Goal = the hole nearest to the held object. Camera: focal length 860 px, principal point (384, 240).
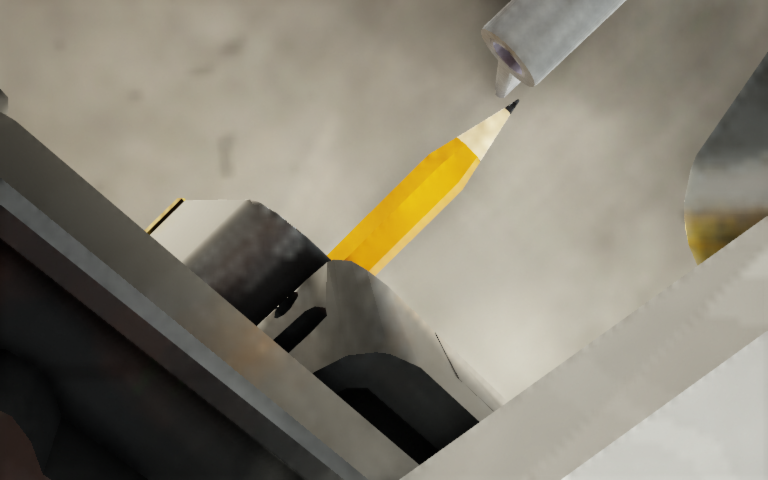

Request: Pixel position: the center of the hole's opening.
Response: (507, 58)
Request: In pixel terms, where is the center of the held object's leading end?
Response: (518, 99)
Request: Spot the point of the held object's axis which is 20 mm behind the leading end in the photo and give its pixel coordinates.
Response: (427, 190)
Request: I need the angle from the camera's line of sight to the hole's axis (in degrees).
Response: 77.3
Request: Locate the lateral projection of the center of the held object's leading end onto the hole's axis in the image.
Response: (486, 78)
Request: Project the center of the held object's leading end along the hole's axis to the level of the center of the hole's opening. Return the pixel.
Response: (541, 78)
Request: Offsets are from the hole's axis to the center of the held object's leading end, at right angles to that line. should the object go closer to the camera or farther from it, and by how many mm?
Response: farther from the camera, 7.3 mm
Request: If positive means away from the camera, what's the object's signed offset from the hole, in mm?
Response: -7.3 mm
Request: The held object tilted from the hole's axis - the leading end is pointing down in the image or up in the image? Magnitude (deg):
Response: 1.3 deg up
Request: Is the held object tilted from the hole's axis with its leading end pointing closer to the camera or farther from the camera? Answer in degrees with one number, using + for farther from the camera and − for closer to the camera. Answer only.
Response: -0.8
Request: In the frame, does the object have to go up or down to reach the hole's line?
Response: It has to go up in the frame.
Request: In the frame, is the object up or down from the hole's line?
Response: It's down from the line in the frame.
